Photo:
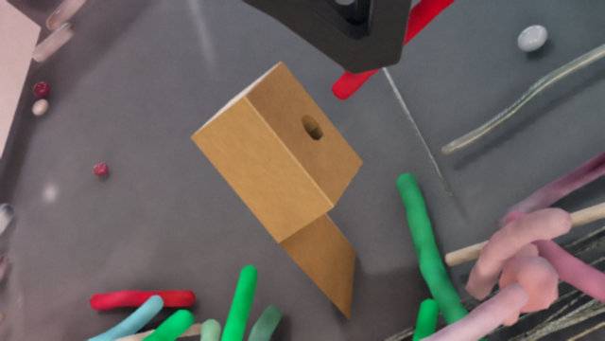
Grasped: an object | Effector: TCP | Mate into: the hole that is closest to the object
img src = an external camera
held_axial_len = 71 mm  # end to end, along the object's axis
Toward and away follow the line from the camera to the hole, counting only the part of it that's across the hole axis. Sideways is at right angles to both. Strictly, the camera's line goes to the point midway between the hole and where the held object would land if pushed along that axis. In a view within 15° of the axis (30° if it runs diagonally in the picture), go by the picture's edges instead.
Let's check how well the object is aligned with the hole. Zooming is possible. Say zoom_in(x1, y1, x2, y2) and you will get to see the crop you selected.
zoom_in(230, 20, 380, 170)
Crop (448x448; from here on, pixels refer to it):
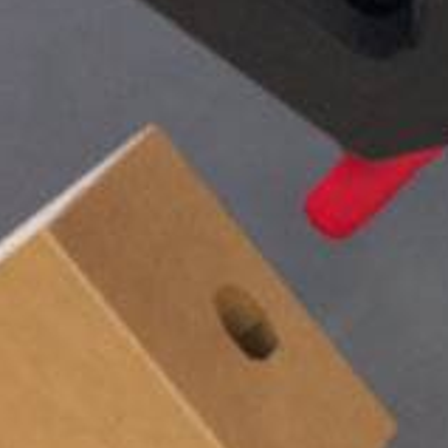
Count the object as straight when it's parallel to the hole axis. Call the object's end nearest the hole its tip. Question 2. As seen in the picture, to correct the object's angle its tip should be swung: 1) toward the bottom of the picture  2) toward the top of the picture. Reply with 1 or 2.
2
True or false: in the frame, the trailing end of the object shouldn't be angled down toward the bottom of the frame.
False
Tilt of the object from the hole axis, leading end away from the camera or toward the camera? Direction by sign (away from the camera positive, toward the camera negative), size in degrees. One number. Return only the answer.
+4
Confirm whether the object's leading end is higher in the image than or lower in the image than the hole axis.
Higher
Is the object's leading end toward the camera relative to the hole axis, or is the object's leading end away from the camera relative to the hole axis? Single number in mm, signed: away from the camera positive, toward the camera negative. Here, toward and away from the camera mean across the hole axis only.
-2.8
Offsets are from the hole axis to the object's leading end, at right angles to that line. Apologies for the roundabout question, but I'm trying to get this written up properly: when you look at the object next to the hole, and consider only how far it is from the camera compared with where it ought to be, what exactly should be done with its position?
Move it farther from the camera
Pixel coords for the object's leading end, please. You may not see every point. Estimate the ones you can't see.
(319, 224)
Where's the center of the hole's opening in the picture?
(247, 323)
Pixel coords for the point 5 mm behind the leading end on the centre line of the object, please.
(353, 193)
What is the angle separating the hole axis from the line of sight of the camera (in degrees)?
62
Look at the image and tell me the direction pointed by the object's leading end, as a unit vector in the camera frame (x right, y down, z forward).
[-0.63, 0.54, 0.56]
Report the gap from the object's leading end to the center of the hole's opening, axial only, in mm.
14.4
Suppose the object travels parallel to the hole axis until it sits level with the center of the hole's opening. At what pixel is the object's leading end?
(214, 300)
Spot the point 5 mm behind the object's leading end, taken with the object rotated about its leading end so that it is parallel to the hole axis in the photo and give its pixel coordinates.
(357, 196)
